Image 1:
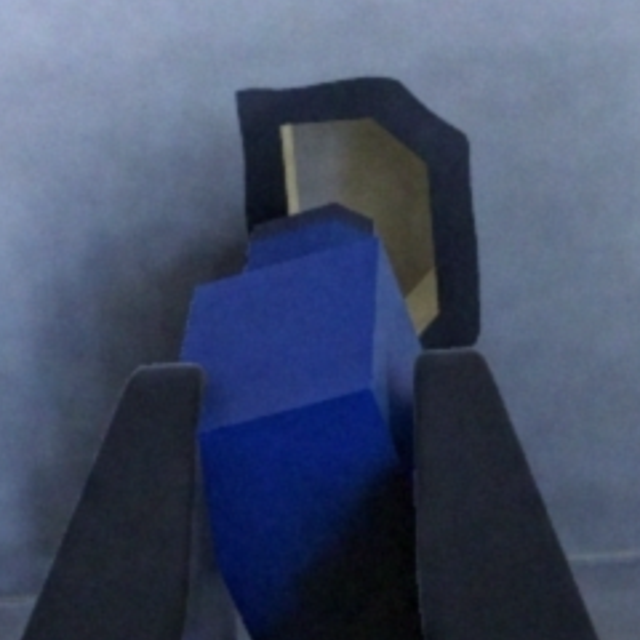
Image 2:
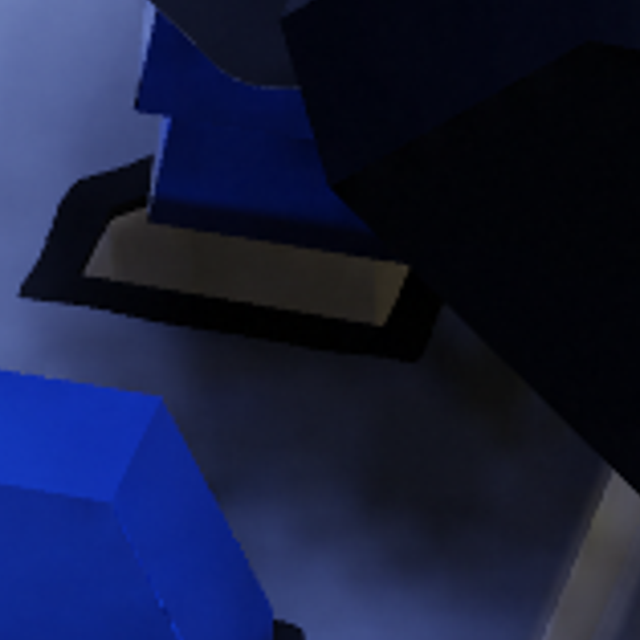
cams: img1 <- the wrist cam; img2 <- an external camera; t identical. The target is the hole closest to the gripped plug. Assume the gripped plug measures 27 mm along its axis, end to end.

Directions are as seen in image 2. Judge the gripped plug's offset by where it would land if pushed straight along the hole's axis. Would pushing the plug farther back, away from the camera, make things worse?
No
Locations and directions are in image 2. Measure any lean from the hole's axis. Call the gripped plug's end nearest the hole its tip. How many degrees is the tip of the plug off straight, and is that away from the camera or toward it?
6.1°, away from the camera
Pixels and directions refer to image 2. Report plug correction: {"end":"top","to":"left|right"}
{"end":"top","to":"left"}
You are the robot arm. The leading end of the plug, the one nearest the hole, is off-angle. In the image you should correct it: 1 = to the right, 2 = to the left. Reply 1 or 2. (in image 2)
1
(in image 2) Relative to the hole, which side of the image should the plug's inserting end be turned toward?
Right
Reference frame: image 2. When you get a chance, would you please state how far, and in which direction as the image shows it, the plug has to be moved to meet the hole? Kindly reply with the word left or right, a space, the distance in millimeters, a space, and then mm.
left 2 mm
